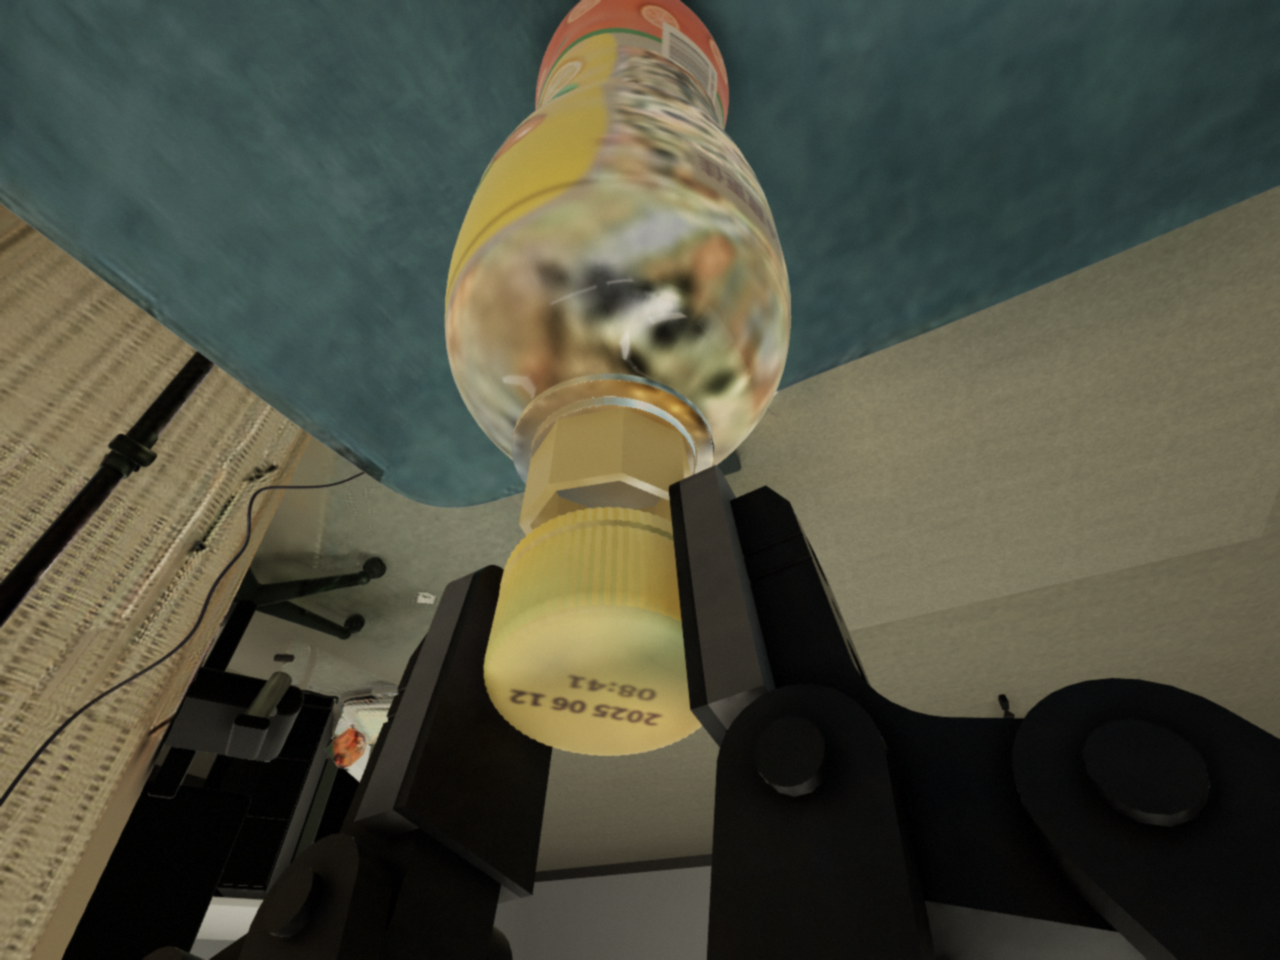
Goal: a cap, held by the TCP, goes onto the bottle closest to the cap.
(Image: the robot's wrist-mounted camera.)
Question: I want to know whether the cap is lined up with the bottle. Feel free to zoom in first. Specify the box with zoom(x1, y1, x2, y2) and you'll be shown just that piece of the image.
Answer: zoom(400, 340, 750, 690)
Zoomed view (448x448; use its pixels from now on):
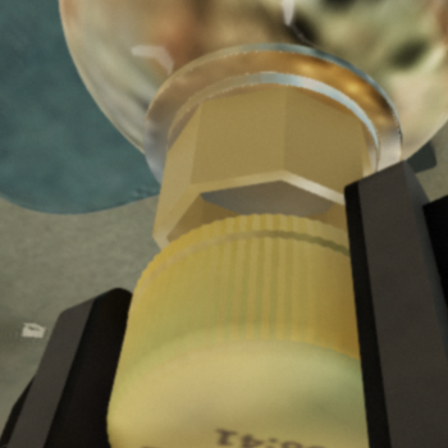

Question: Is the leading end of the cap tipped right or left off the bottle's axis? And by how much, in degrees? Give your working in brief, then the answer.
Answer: Leading end at [269, 322]
10 mm back along its center line: [266, 392]
If it were straight, that would be at [265, 405]
The difference has a component of 0.6 px right
At about 9.77 px/mm, that's 0.6 / 9.77 = 0.1 mm
Its tail end leans asin(0.1 / 10) = 1° that way, so its leading end points left
=> Left, 1 degree

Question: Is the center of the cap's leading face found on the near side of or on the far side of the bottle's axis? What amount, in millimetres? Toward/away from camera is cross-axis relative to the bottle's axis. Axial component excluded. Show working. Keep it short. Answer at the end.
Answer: Leading end at [269, 322], bottle at [268, 247]
Gap along the axis ≈ 5.8 mm
Pushed straight on, it lands at [271, 279]
Its miss has a component of 32.0 px to the far side
Scale that way ≈ 5.17 px/mm
Offset = 32.0 / 5.17 = 6.2 mm
=> Far side, 6.2 mm

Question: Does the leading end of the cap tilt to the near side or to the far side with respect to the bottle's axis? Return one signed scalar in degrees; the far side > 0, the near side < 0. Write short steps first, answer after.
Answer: If it were straight, the cap would be seen about 58° from end-on
It's seen about 45° from end-on
Its tail end leans 58 - 45 = 13° to the near side, so its leading end points to the far side
=> 13

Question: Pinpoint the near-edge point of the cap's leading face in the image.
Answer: [275, 212]

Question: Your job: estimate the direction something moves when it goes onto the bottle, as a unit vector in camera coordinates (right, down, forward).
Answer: [0.01, -0.74, 0.67]

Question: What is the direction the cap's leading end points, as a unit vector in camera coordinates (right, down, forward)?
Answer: [-0.01, -0.56, 0.83]
